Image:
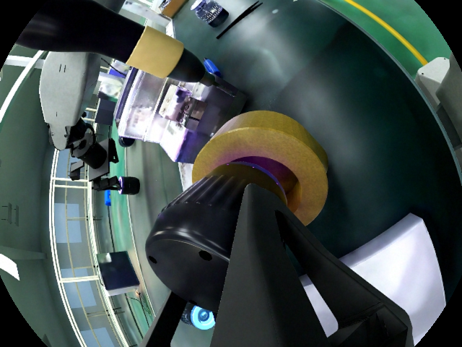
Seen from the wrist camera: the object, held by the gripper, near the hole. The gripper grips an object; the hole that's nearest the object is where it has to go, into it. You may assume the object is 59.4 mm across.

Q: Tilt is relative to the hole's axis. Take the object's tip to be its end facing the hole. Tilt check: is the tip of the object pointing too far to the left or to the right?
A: right
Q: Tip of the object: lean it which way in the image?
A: Left
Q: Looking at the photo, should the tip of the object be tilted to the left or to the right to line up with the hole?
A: To the left.
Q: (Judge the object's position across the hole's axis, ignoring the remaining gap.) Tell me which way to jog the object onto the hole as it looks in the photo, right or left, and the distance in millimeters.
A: Right, 8 millimeters
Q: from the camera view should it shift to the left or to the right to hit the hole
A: to the right
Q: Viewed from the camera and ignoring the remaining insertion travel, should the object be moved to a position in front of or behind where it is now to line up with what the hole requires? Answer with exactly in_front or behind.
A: in_front
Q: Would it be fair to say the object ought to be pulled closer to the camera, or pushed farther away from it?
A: pulled
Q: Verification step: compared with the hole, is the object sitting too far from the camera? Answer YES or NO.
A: YES
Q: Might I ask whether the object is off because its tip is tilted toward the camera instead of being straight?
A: No
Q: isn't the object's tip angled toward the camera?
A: no
